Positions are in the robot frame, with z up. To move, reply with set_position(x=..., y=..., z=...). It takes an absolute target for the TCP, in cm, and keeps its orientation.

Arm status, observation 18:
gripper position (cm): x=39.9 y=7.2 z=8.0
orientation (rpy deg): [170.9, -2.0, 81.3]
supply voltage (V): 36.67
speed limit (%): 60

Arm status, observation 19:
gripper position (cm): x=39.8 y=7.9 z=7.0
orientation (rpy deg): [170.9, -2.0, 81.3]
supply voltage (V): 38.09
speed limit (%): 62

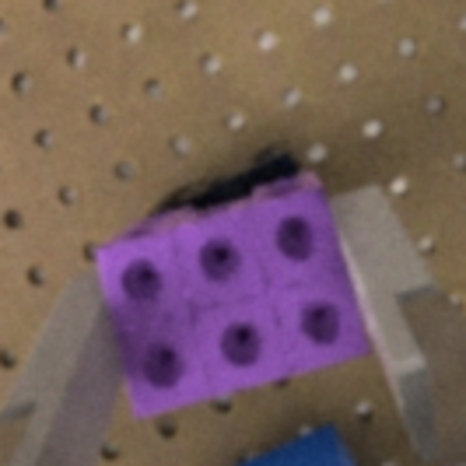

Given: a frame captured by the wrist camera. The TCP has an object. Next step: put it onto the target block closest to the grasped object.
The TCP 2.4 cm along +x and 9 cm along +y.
set_position(x=42.2, y=16.9, z=7.0)

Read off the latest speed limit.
62%
